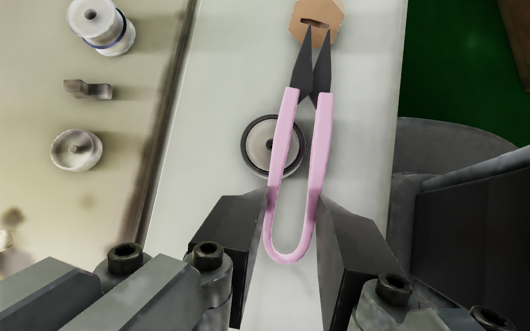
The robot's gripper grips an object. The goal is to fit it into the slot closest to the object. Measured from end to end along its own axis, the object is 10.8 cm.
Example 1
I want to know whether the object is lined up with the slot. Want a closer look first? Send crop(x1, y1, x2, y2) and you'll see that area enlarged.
crop(230, 0, 410, 180)
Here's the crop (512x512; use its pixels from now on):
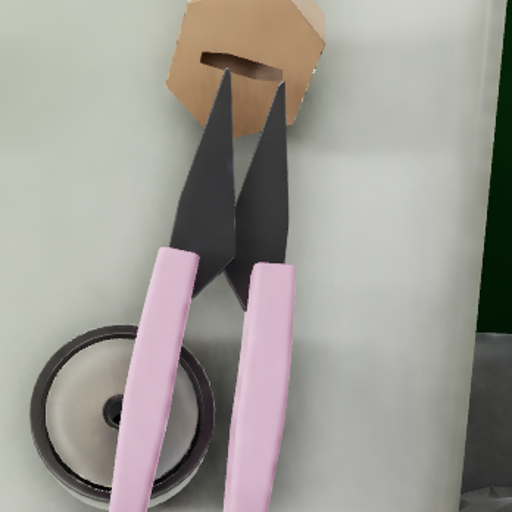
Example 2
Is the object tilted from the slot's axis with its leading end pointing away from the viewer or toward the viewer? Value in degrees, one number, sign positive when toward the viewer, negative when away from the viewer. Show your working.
Leading end at [255, 76]
50 mm back along its center line: [209, 361]
If it were straight, that would be at [234, 237]
The difference has a component of 156.0 px away from the viewer
At about 6.0 px/mm, that's 156.0 / 6.0 = 26.0 mm
Its back end leans asin(26.0 / 50) = 31° that way, so its leading end points toward the viewer
So: 31
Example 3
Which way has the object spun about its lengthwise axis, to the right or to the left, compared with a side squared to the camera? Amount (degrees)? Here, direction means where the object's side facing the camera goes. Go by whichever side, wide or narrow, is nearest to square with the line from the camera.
Right, 11°
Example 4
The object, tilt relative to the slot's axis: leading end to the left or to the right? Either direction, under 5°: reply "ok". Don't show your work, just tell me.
ok
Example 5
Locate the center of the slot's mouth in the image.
[242, 66]
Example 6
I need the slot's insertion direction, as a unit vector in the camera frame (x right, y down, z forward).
[0.18, -0.73, 0.65]
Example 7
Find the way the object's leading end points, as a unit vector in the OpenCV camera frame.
[0.18, -0.97, 0.17]
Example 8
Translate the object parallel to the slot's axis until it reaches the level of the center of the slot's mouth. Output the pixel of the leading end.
[256, 68]
